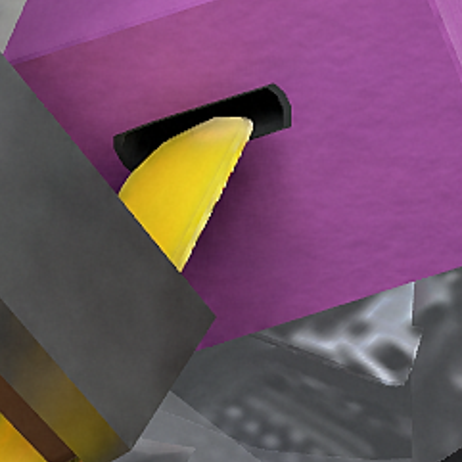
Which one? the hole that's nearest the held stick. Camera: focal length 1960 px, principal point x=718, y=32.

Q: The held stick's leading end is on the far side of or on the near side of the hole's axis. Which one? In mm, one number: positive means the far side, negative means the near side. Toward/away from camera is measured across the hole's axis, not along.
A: -1
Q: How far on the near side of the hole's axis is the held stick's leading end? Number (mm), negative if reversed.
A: 1
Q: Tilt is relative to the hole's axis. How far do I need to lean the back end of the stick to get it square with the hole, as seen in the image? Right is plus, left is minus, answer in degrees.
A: 10°
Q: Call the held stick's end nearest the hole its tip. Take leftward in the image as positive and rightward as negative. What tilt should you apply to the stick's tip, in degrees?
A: 10°
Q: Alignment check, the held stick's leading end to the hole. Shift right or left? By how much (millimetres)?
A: 0 mm
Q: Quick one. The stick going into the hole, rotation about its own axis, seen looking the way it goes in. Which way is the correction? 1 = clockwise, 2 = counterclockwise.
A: 1
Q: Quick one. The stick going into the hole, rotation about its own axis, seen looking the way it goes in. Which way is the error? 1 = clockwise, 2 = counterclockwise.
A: 2
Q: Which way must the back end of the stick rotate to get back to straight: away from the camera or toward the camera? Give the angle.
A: Toward the camera, 7°
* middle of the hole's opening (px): x=204, y=129
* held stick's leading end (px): x=208, y=124
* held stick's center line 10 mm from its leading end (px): x=173, y=186
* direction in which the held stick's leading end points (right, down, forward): [0.07, -0.50, 0.86]
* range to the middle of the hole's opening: 18.4 cm
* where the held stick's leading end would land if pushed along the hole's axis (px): x=208, y=125
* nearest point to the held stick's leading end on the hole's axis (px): x=204, y=129
